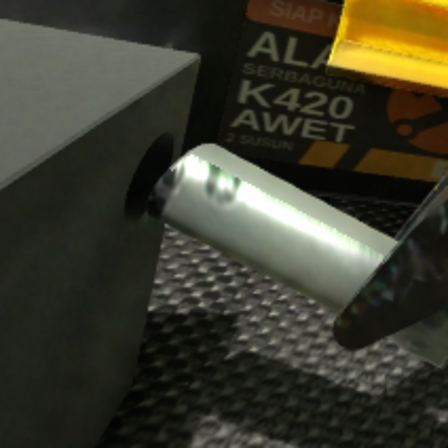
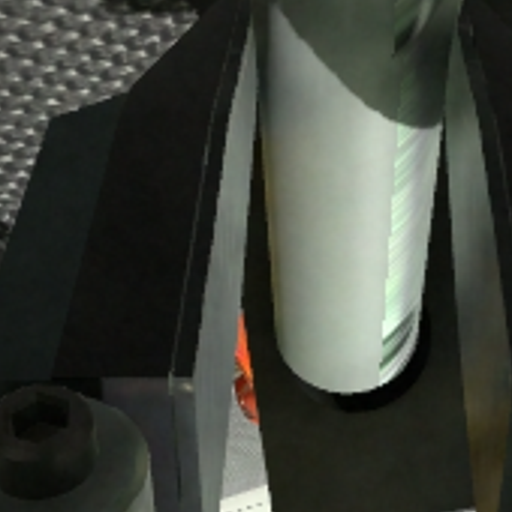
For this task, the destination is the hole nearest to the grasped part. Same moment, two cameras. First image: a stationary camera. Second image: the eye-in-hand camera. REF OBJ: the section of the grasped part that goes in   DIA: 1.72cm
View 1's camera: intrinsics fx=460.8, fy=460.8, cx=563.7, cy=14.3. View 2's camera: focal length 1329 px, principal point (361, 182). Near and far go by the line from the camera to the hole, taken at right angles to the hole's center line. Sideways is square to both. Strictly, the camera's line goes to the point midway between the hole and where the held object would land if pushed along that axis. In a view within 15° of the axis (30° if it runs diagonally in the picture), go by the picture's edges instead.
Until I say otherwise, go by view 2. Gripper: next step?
Tilt the grasped part's tail end 14° to the left and 17° toward the bottom of the picture, pivoting on its leading end. Then slide it straight in.
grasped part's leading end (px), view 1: (180, 176)
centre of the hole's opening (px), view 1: (151, 175)
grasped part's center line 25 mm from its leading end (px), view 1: (281, 229)
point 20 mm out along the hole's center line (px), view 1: (254, 186)
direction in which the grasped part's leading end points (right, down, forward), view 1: [-0.86, -0.51, -0.08]
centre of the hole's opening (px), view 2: (357, 336)
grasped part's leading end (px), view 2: (346, 332)
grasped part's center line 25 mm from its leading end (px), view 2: (348, 224)
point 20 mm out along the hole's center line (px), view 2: (316, 304)
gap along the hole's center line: 5 mm
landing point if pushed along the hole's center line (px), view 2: (356, 339)
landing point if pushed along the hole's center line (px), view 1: (151, 173)
